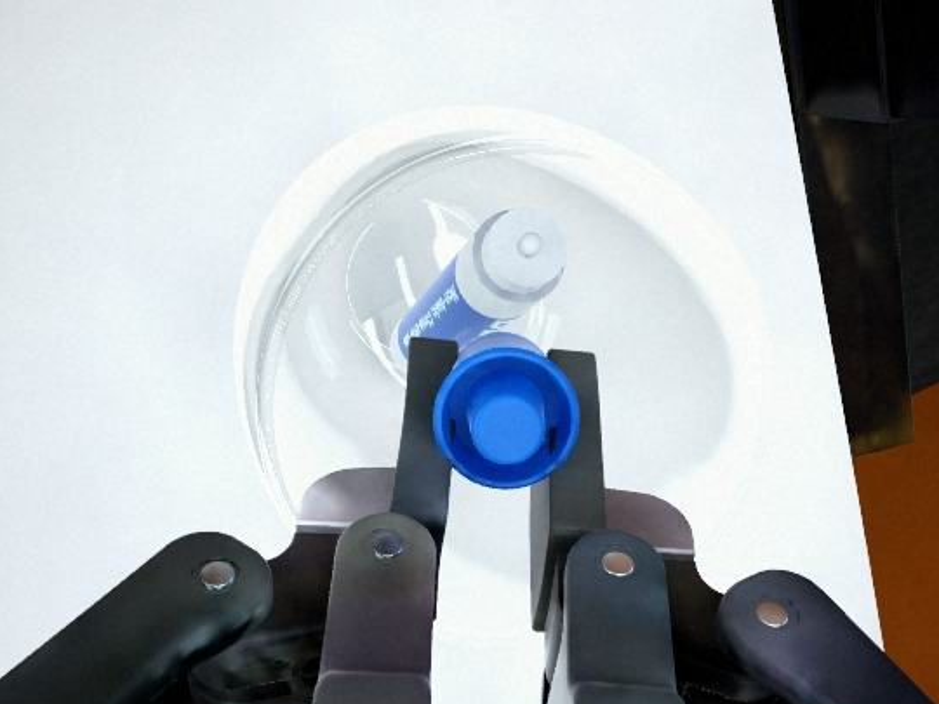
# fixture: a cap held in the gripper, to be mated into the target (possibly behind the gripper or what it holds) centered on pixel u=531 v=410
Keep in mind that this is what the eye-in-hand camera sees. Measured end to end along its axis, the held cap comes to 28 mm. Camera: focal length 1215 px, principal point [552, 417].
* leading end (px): [501, 383]
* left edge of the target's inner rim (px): [272, 428]
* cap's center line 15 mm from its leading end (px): [504, 406]
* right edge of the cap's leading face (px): [553, 382]
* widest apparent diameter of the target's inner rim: 503 px
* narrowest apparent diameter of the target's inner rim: 471 px
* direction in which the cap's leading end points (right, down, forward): [-0.07, -0.23, 0.97]
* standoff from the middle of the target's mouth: 4 mm
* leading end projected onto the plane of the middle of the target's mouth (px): [496, 377]
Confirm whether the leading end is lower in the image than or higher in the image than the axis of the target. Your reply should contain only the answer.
higher
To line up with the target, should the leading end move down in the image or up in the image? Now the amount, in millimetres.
6 mm down
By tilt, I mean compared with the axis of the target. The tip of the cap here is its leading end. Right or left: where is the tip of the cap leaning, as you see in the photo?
right
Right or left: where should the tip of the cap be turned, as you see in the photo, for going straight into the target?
left
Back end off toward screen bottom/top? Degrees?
Toward screen top, 3°
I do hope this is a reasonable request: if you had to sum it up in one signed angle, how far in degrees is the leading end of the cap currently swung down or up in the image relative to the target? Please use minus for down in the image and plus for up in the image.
-3°
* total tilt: 11 deg
